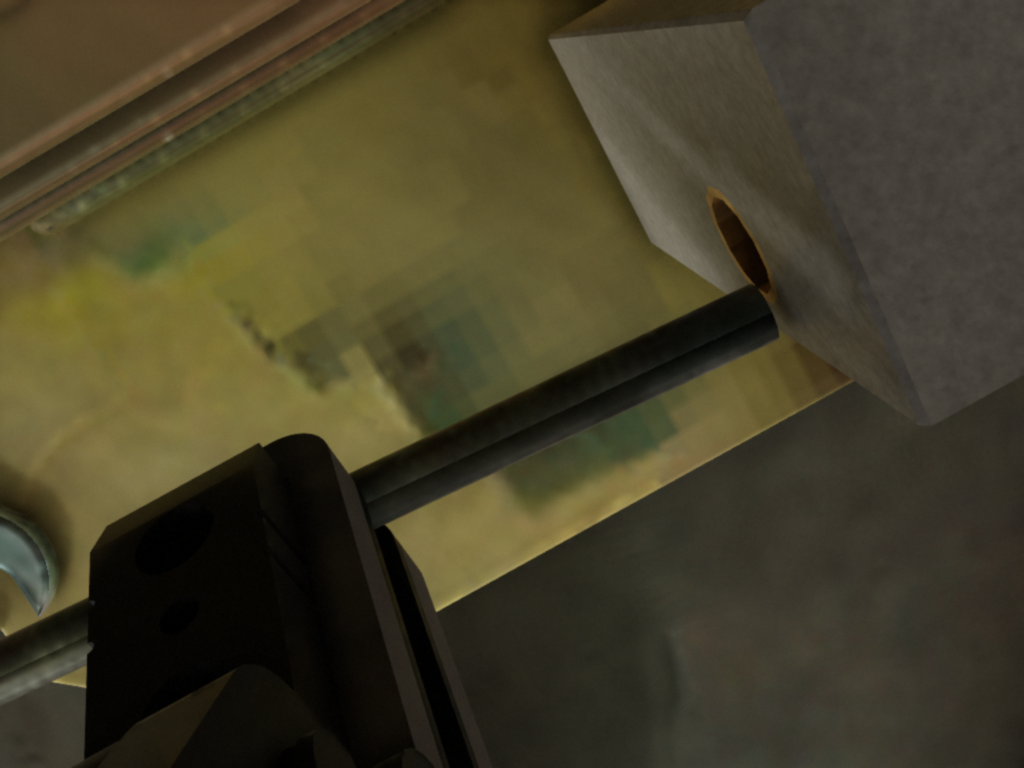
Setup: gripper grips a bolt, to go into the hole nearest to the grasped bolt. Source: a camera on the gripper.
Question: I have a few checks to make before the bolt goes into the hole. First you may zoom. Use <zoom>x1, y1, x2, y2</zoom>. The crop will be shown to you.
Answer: <zoom>480, 40, 930, 490</zoom>
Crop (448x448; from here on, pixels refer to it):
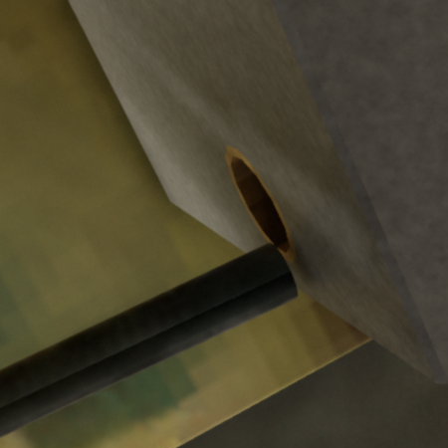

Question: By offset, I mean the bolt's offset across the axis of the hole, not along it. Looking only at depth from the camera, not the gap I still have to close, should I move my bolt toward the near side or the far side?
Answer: Toward the far side.

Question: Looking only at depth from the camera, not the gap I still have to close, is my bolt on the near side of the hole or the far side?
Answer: It's on the near side.

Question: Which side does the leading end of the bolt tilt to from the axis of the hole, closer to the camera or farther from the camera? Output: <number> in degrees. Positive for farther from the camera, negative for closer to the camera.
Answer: 0

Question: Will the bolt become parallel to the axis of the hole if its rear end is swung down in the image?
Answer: yes
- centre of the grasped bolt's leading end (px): (283, 270)
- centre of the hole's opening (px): (259, 204)
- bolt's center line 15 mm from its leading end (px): (135, 340)
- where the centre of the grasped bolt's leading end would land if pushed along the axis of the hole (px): (298, 261)
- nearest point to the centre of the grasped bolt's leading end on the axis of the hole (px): (244, 213)
